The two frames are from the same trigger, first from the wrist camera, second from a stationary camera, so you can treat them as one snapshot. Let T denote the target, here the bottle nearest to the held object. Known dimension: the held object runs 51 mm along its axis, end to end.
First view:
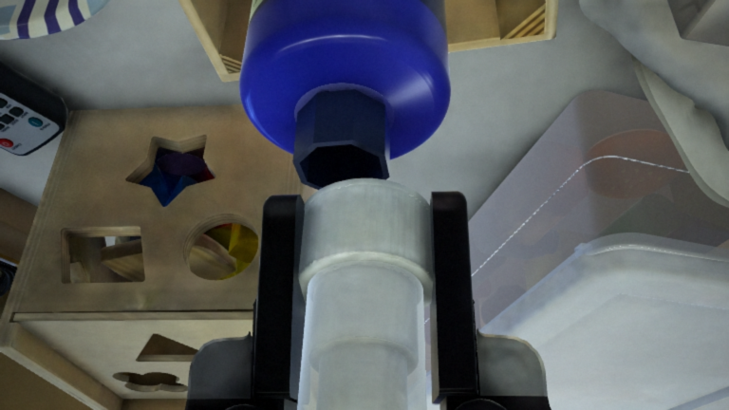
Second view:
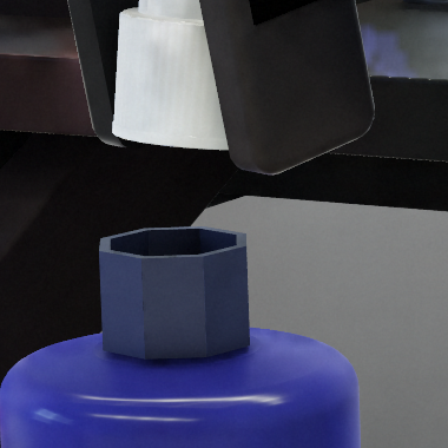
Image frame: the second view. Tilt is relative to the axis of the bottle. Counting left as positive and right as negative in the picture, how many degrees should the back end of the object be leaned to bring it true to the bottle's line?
5°
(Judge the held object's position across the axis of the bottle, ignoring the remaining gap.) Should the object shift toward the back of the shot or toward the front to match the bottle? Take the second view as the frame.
Toward the back
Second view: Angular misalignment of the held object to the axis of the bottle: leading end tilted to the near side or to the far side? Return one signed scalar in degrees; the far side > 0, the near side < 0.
-4
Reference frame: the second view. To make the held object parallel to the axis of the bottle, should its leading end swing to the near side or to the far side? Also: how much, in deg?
4 deg to the far side
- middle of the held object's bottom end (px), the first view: [367, 221]
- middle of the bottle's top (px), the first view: [342, 169]
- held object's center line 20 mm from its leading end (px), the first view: [365, 305]
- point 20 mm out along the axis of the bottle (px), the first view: [338, 247]
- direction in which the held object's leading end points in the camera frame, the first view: [0.02, -0.78, 0.62]
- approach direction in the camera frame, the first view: [0.02, -0.84, 0.53]
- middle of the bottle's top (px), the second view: [173, 241]
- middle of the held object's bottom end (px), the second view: [211, 138]
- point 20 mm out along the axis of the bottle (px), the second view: [168, 101]
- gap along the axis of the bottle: 15.2 mm
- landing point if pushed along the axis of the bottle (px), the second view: [215, 245]
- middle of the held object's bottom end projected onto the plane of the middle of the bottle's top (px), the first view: [368, 162]
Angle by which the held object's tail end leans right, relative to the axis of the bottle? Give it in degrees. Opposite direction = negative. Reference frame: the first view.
-1
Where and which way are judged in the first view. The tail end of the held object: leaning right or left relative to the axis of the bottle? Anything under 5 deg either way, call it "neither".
neither
